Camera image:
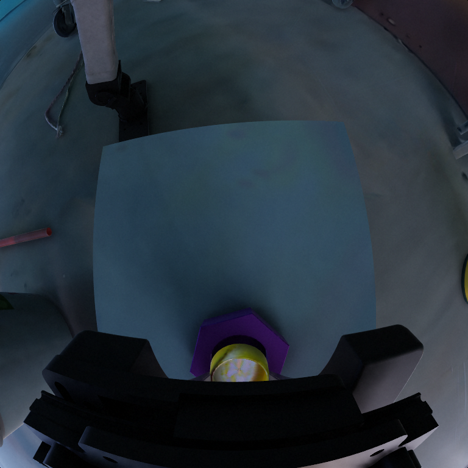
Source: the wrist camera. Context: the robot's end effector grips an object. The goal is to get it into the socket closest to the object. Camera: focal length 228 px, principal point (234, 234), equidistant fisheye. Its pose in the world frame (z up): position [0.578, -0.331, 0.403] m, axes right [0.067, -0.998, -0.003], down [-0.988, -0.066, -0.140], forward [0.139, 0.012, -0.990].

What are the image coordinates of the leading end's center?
(239, 367)
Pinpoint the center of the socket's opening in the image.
(239, 361)
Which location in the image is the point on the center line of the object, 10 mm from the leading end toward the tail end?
(239, 375)
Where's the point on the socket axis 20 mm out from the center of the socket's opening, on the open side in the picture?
(239, 373)
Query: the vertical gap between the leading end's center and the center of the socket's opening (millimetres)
4
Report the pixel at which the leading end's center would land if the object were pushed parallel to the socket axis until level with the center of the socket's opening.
(238, 365)
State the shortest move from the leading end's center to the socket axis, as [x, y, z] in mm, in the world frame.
[3.2, 0.1, 0.0]
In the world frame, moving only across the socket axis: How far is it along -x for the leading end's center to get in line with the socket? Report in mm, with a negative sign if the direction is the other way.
-3
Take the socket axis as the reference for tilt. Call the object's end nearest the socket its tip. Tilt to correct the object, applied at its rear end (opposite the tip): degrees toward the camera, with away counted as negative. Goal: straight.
4°
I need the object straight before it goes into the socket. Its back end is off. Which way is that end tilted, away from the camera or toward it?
Away from the camera.
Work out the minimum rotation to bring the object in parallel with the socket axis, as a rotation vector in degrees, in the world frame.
[-1, 4, 0]
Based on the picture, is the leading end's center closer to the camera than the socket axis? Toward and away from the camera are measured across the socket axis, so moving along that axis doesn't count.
no
